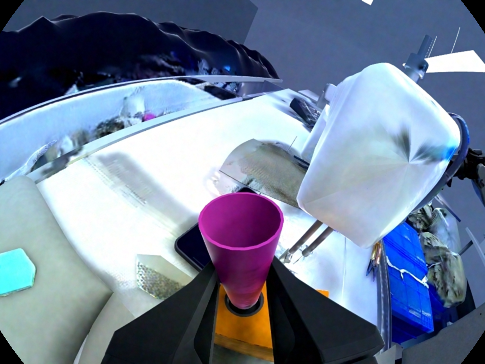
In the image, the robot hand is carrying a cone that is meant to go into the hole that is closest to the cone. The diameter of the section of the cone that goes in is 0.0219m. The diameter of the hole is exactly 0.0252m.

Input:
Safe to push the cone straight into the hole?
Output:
Yes. It's lined up and straight, so push it straight in.

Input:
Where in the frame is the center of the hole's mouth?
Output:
[244, 299]

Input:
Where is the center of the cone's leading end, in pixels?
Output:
[244, 299]

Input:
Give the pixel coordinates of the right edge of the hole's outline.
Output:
[261, 299]

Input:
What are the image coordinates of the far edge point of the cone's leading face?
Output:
[244, 289]

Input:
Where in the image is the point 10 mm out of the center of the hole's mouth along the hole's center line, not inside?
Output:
[244, 293]

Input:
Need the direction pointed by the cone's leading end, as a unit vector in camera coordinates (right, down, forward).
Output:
[0.02, 0.85, 0.53]

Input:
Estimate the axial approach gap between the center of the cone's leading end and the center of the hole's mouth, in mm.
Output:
1 mm

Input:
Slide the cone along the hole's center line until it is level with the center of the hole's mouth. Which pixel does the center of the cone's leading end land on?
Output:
[244, 299]

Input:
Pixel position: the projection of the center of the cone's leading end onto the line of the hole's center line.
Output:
[244, 298]

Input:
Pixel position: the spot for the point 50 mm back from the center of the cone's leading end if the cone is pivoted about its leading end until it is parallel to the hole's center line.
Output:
[244, 263]

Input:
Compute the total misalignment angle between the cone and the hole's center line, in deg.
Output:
1°
